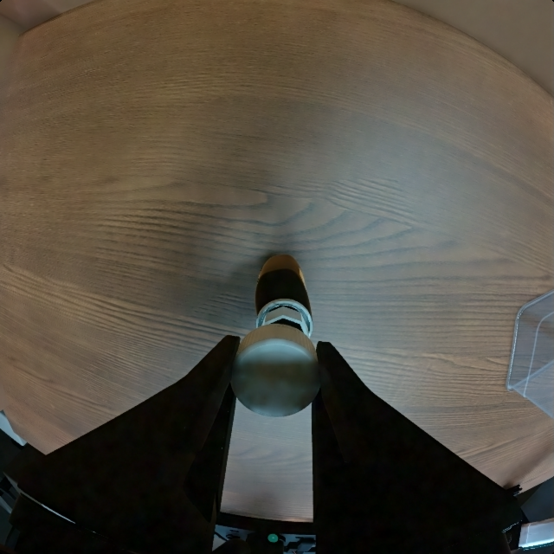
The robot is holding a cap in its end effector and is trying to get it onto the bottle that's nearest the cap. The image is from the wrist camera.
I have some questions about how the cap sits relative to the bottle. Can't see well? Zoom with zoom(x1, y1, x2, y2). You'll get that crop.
zoom(200, 250, 370, 420)
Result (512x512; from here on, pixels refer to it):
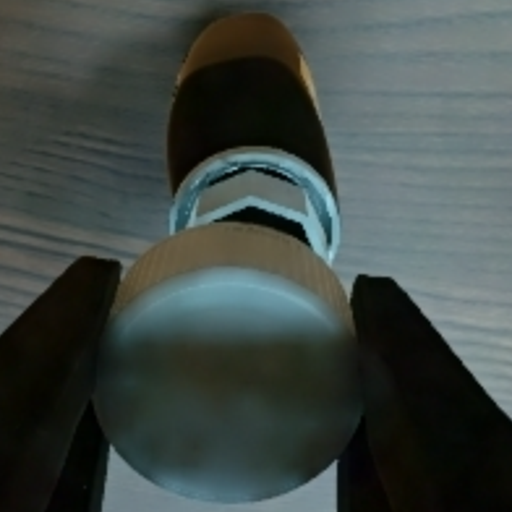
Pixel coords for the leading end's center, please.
[230, 337]
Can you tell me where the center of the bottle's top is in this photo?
[252, 268]
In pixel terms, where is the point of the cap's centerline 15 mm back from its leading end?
[227, 395]
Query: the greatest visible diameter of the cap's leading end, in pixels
245 px
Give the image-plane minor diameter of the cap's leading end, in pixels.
219 px
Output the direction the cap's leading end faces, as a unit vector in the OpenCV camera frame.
[0.02, -0.11, 0.99]
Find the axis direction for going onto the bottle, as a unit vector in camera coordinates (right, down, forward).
[0.03, -0.23, 0.97]
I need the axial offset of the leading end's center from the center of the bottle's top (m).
0.0301 m
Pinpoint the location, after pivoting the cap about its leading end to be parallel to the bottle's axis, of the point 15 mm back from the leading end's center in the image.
[226, 409]
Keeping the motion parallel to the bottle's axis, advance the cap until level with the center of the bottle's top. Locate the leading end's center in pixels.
[237, 236]
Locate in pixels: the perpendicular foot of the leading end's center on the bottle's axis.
[250, 374]
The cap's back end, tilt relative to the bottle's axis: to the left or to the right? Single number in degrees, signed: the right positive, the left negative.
0
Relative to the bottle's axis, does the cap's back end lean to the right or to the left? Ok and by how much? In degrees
0°
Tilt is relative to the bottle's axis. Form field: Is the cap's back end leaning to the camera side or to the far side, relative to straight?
The back end leans 7° to the camera side.
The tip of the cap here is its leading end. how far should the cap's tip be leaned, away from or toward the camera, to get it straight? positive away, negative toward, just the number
-7°
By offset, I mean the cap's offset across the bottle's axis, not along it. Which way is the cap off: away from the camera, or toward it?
toward
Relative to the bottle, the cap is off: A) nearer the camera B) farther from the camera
A
